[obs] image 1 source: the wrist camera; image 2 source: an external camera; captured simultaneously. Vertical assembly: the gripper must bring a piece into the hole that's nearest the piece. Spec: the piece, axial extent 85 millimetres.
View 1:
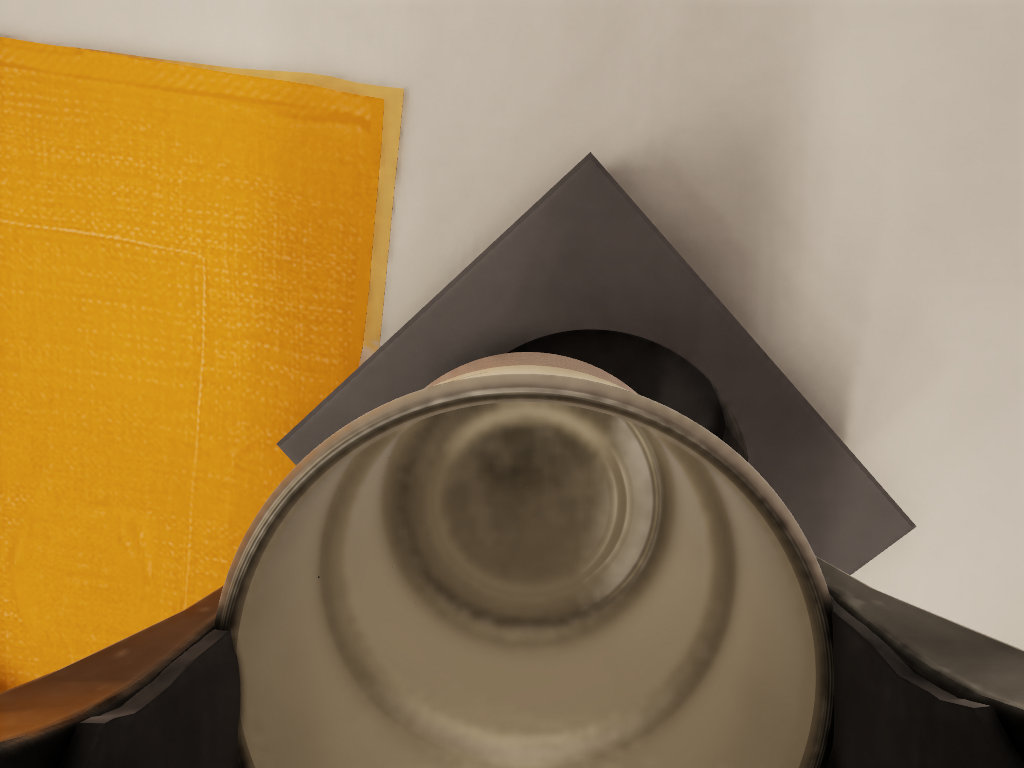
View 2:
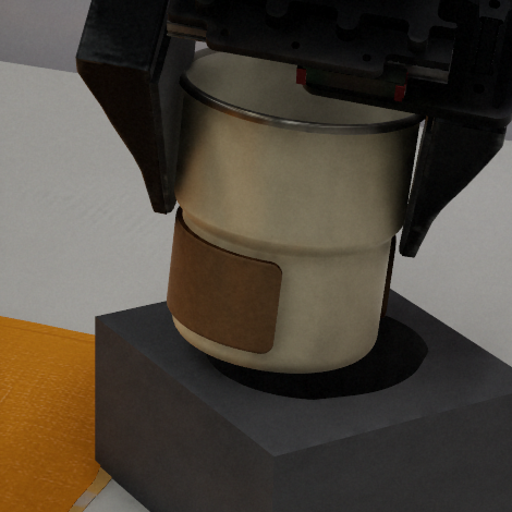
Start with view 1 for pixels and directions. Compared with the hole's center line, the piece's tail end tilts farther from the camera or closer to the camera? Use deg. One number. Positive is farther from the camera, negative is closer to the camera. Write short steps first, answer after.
If it were straight, the piece would be seen about 19° from end-on
It's seen about 16° from end-on
Its tail end leans 19 - 16 = 3° closer to the camera, so its leading end points farther from the camera
=> -3
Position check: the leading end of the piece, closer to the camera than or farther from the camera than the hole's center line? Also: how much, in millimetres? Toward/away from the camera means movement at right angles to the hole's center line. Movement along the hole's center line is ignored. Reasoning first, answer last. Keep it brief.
View 1: leading end at [527, 501], hole at [590, 485]
View 2: leading end at [273, 334], hole at [317, 349]
Let g be the gap along the axis, d the offset away from view 1's camera, and s the offset to the right in view 1
s ≈ -13.5 mm
In view 1 it looks 4.2 mm out along the axis: 0.3 g + 0.95 d + 0.12 s = 4.2
In view 2 it looks 3.9 mm out along the axis: 0.9 g - 0.41 d - 0.12 s = 3.9
Solving: g = 4.7 mm, d = 4.7 mm
=> 4.7 mm farther
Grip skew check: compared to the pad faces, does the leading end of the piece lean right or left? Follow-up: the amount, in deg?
1° right
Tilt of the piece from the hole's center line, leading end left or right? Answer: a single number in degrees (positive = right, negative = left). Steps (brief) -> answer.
Leading end at [527, 501]
50 mm back along its center line: [525, 585]
If it were straight, that would be at [501, 596]
The difference has a component of 22.2 px right
At about 6.04 px/mm, that's 22.2 / 6.04 = 3.7 mm
Its tail end leans asin(3.7 / 50) = 4° that way, so its leading end points left
=> -4
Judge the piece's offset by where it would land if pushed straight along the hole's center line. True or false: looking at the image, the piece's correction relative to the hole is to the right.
True
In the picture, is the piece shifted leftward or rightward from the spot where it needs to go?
It's shifted leftward.
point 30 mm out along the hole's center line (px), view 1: [588, 531]
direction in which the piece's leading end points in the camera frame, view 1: [0.02, -0.14, 0.99]
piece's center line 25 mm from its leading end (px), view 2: [282, 262]
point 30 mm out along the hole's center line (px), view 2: [321, 263]
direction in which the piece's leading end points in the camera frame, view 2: [-0.14, 0.89, 0.42]
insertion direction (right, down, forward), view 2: [-0.06, 0.89, 0.45]
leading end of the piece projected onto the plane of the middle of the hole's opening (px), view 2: [272, 348]
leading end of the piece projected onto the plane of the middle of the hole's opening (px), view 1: [529, 495]
